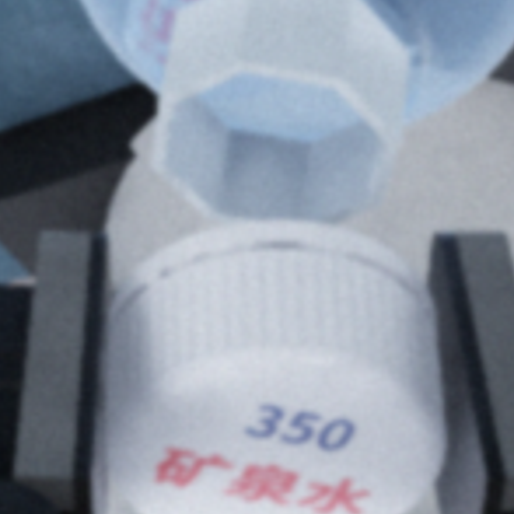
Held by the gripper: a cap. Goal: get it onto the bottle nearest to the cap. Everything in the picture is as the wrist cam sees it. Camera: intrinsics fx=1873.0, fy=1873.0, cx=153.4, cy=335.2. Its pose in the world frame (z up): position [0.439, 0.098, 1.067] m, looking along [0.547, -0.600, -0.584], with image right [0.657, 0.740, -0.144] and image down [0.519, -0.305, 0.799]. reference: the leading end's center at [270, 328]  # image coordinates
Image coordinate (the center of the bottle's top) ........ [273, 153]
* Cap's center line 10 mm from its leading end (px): [273, 408]
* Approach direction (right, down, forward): [0.14, -0.80, 0.58]
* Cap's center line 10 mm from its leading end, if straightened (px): [259, 410]
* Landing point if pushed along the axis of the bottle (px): [291, 167]
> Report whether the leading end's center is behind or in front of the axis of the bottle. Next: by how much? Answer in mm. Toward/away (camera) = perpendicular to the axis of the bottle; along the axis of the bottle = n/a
1.8 mm behind
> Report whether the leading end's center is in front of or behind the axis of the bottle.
Behind
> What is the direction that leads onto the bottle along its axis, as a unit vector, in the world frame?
[0.00, 0.00, -1.00]
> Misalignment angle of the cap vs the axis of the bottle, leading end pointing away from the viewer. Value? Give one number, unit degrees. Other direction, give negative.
3.2
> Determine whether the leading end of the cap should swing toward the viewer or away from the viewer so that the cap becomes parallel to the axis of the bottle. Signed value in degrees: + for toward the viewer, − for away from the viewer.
3.2
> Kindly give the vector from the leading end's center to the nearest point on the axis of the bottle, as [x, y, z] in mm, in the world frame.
[-2.9, -0.3, 0.0]
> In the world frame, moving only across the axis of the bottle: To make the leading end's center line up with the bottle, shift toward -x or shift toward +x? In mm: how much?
2.9 mm -x
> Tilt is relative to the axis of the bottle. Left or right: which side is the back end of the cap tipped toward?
Right
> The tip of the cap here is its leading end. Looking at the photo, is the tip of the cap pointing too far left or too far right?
It's pointing too far left.
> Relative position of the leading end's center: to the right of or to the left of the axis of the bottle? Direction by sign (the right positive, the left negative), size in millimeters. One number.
2.2
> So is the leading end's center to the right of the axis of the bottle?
Yes
